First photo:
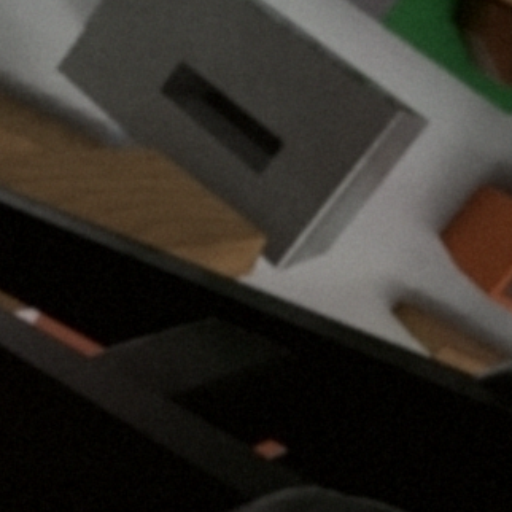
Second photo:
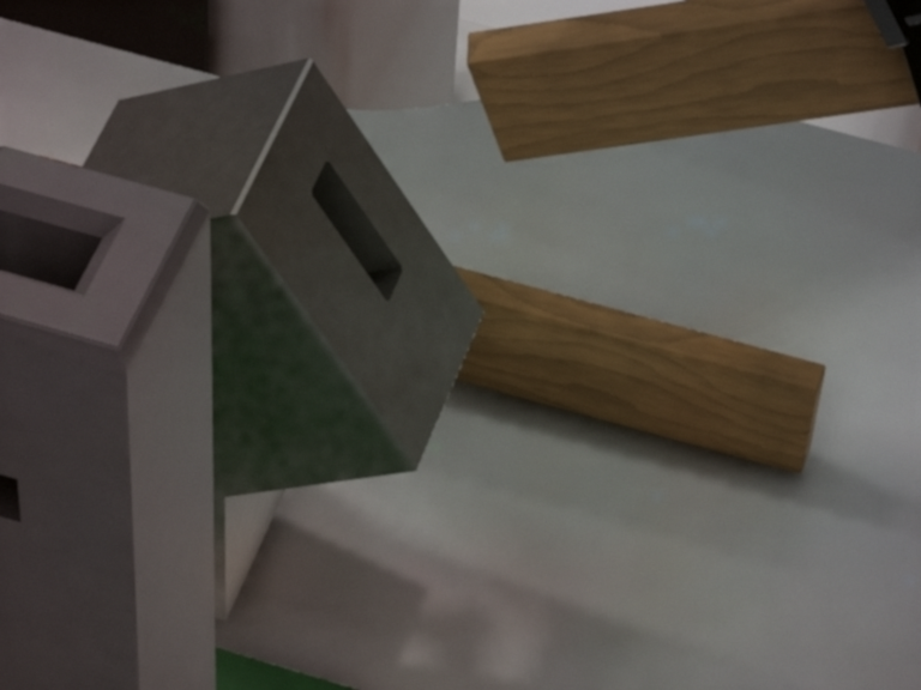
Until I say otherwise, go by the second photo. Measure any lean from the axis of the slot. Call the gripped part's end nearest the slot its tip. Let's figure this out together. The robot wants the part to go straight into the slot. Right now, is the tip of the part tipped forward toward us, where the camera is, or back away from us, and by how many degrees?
Forward toward us, 20.7 degrees.
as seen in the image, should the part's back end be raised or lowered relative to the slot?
it should be raised.
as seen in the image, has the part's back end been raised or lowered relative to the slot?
it's been lowered.
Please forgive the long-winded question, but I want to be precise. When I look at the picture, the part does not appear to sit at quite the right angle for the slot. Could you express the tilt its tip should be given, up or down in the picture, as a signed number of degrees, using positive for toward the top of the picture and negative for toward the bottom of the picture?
-2.9°
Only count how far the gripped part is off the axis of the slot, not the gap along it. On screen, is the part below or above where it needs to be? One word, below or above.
above
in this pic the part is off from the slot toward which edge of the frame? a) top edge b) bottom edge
a
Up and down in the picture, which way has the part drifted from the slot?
Up
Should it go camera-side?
No.
